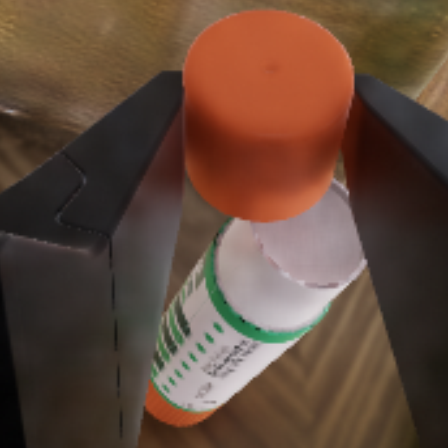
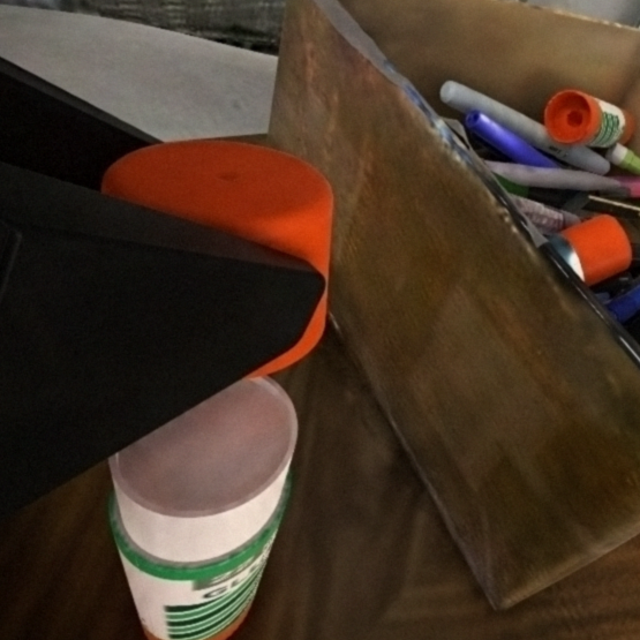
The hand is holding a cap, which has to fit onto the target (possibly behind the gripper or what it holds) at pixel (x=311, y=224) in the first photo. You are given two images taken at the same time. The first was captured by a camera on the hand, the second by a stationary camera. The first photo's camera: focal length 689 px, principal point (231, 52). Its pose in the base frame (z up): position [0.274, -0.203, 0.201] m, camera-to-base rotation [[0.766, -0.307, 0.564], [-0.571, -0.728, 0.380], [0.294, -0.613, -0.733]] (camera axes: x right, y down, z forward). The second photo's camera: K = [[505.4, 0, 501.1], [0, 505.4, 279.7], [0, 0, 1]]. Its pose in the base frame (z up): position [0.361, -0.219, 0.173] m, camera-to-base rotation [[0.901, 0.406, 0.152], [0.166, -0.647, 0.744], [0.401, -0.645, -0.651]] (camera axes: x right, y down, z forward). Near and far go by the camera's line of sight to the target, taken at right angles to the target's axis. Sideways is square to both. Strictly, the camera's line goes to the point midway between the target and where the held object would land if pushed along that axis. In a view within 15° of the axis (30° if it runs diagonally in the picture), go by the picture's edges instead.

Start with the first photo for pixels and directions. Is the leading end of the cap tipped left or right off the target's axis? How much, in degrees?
right, 14°

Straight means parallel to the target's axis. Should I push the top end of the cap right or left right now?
Right

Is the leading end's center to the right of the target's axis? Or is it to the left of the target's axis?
left

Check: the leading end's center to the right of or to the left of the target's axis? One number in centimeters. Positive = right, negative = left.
-1.4
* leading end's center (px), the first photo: (260, 154)
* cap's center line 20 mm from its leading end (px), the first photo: (267, 80)
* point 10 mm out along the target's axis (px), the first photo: (334, 198)
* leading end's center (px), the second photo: (233, 320)
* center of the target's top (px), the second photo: (210, 432)
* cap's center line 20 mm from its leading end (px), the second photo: (228, 199)
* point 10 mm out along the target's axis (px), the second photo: (212, 396)
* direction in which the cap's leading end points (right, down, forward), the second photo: [-0.24, 0.82, 0.52]
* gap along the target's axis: 0.7 cm
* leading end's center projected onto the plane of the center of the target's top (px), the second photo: (230, 347)
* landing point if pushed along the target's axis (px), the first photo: (246, 175)
